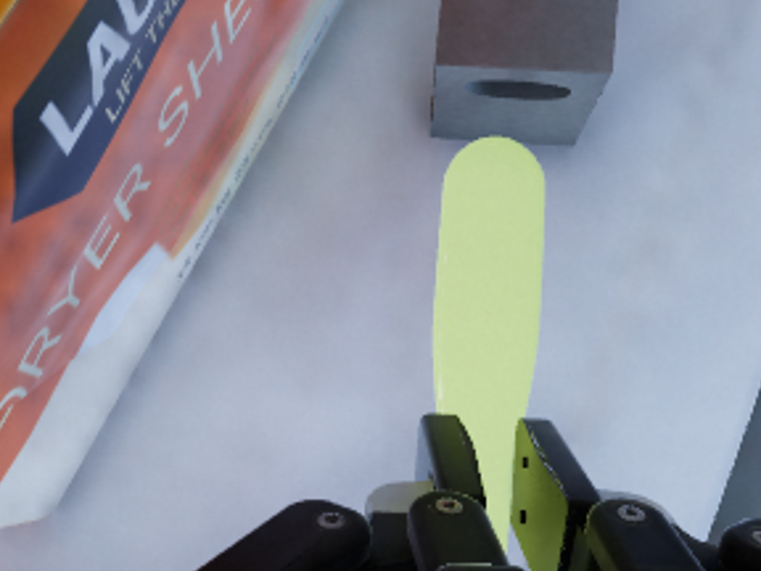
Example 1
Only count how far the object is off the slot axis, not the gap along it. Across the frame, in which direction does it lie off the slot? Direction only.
left
